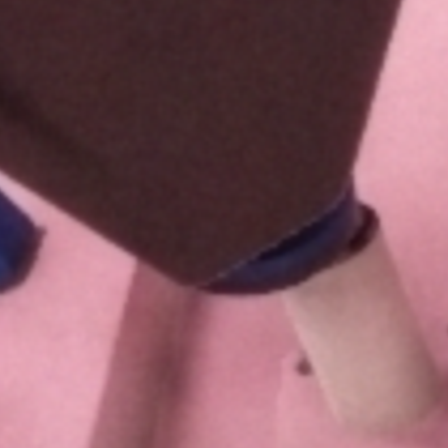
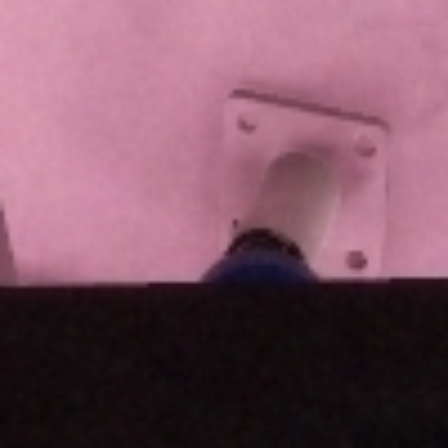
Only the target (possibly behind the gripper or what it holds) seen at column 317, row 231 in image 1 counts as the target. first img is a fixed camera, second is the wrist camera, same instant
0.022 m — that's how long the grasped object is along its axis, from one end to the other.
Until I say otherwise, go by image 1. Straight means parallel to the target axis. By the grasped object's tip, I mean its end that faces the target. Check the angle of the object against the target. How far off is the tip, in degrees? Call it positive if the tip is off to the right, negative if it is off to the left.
-7.8°
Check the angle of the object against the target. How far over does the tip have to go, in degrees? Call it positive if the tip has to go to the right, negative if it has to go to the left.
+7.8°
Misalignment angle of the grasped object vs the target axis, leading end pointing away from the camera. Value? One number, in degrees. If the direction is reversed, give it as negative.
16.8
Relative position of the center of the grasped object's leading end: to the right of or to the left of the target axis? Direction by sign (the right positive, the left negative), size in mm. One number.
-3.8
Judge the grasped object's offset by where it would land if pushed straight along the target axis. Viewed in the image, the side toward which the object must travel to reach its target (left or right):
Right
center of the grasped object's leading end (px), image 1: x=254, y=223
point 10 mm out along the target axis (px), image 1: x=266, y=109
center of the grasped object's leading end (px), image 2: x=260, y=325
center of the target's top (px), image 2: x=266, y=273
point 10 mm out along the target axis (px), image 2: x=239, y=337
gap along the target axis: 2.2 mm
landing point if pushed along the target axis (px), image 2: x=266, y=311
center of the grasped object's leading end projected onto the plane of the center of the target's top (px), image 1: x=265, y=248
